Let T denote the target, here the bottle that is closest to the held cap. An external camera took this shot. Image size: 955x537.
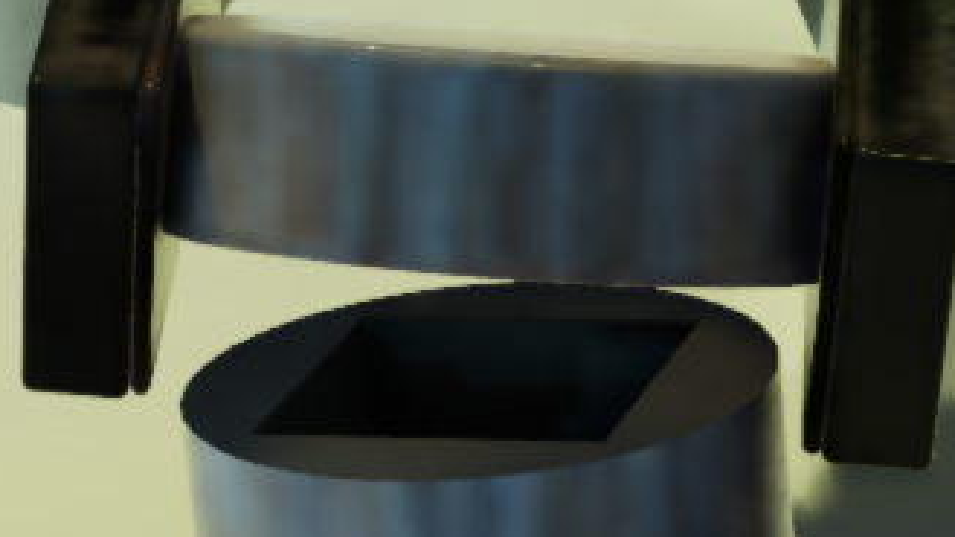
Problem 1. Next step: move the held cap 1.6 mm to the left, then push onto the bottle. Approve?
No. Swing the held cap's tail end 9° to the left and 13° toward the viewer, pivoting on its lower end. Then make that move, and guide it straight on.
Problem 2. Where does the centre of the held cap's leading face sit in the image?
x=495, y=252
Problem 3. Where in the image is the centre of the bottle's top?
x=478, y=376
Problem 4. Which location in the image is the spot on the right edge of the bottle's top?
x=780, y=349
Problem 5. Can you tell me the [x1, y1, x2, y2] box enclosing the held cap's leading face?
[148, 216, 843, 290]
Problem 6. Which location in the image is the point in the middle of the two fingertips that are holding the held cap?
x=483, y=294
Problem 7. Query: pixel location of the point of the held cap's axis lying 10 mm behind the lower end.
x=507, y=78
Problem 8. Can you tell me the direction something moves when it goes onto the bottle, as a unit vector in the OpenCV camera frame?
[0.11, 0.96, 0.27]
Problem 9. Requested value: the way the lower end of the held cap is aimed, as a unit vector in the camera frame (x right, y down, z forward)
[-0.07, 1.00, 0.05]
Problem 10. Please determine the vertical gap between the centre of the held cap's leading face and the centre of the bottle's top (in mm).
7.5
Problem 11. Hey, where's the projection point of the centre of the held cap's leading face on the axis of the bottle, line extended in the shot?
x=466, y=253
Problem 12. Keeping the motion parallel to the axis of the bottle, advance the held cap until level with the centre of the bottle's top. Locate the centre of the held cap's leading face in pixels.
x=506, y=375
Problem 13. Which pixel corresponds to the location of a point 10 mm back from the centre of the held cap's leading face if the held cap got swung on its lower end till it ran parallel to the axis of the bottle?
x=479, y=85
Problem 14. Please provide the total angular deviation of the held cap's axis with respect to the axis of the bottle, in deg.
16
